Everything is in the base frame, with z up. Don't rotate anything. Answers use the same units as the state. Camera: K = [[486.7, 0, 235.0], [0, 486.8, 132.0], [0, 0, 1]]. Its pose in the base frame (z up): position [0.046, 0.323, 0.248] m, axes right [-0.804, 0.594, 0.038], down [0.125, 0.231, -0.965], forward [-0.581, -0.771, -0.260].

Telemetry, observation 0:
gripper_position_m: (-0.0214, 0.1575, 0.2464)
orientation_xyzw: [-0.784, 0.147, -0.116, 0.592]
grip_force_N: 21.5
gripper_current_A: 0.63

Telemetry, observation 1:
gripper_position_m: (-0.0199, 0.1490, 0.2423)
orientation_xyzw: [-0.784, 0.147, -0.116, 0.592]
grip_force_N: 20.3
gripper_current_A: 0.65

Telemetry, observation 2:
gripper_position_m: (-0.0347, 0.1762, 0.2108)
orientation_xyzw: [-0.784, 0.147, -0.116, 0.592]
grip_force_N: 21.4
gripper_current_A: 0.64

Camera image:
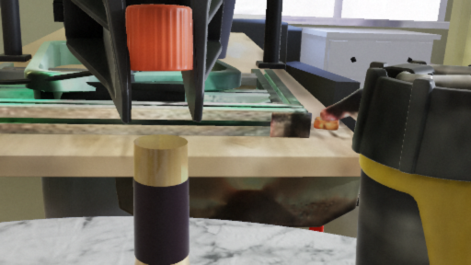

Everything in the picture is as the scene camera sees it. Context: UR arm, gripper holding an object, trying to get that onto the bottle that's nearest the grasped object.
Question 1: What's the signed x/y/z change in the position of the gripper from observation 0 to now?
(-0.0133, 0.0187, -0.0356)

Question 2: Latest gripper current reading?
0.64 A

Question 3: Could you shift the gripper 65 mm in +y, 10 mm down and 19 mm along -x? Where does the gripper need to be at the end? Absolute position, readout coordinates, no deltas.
(-0.0537, 0.2412, 0.2008)
